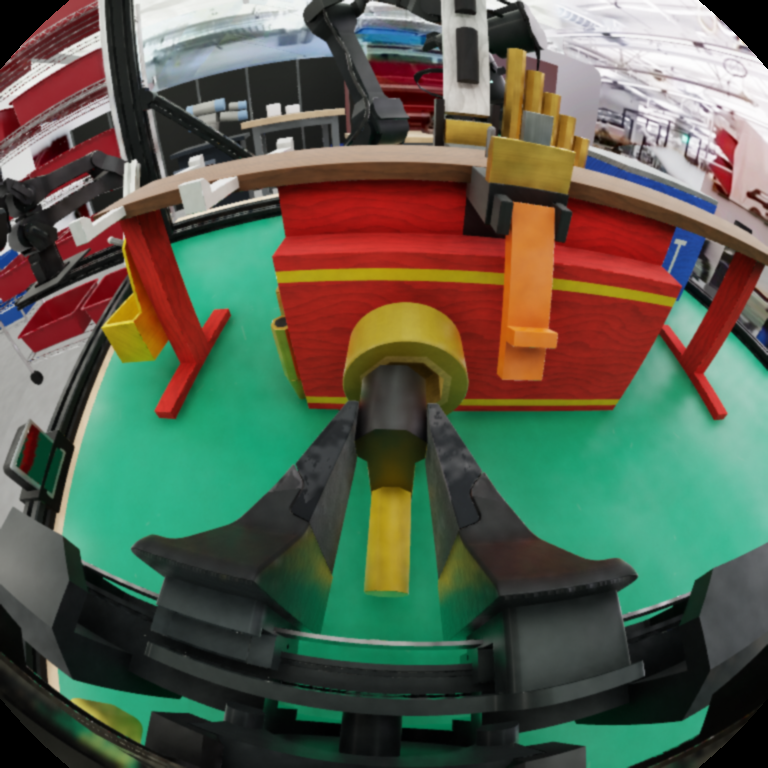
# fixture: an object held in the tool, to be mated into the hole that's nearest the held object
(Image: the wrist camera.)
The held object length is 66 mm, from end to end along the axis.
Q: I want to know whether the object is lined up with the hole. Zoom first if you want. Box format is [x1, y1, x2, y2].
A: [290, 260, 620, 590]
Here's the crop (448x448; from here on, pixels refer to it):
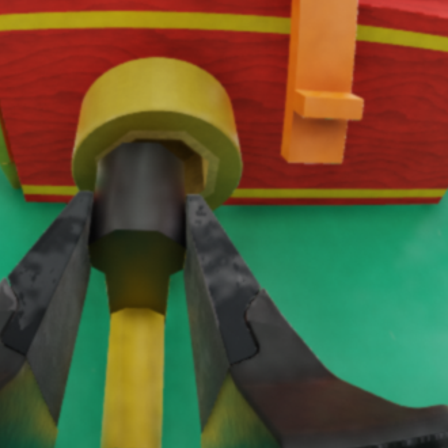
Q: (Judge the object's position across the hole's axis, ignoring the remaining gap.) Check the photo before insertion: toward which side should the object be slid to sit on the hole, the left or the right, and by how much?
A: The right, 4.2 mm
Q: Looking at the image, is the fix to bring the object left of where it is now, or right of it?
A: The fix is to bring it right.
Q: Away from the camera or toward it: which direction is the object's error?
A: Toward the camera.
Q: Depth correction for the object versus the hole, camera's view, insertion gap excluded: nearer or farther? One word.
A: farther
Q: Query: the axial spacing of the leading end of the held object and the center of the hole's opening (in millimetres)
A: 2.7 mm
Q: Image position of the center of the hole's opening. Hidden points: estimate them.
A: (156, 175)
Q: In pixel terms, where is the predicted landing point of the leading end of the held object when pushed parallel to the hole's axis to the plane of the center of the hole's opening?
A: (141, 165)
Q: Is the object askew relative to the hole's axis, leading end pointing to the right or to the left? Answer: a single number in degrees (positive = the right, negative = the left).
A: 1
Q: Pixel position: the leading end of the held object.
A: (141, 172)
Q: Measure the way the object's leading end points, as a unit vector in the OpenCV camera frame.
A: [0.05, -0.72, 0.69]
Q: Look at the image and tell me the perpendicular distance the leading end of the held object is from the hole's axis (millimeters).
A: 5.9 mm
